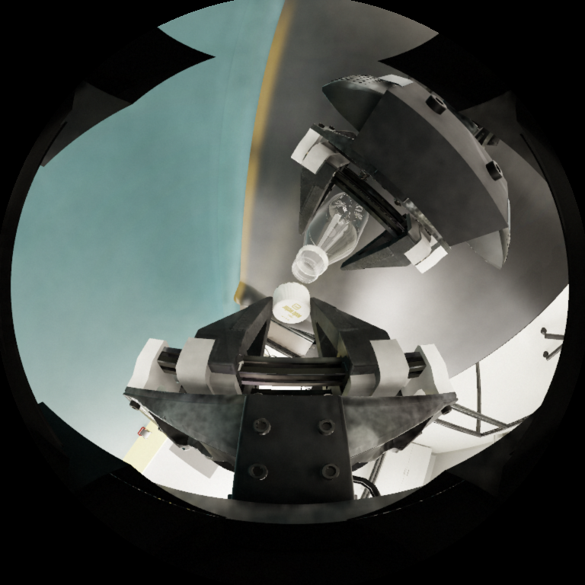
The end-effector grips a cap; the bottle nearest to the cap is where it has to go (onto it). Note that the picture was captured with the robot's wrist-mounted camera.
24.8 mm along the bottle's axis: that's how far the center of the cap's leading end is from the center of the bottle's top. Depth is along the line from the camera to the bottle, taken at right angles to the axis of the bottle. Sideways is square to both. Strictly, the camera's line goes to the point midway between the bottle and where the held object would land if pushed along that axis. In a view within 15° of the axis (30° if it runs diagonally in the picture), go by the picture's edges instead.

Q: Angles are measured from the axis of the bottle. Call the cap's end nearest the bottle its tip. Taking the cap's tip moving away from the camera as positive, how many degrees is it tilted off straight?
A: 12°
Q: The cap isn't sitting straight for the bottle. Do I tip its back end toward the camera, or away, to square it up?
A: Away
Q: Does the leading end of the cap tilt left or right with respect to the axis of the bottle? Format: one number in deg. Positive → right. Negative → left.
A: -23
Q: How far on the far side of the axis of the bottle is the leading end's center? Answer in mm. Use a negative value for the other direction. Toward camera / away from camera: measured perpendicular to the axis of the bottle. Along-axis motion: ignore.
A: 7
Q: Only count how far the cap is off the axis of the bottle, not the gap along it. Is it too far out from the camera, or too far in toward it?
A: Too far out from the camera, 7 mm.
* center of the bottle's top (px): (303, 272)
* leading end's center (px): (291, 295)
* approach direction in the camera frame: [0.44, -0.62, 0.65]
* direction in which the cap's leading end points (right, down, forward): [0.00, -0.68, 0.73]
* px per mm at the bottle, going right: 1.1
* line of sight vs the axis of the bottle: 43°
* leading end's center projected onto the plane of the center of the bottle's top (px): (303, 278)
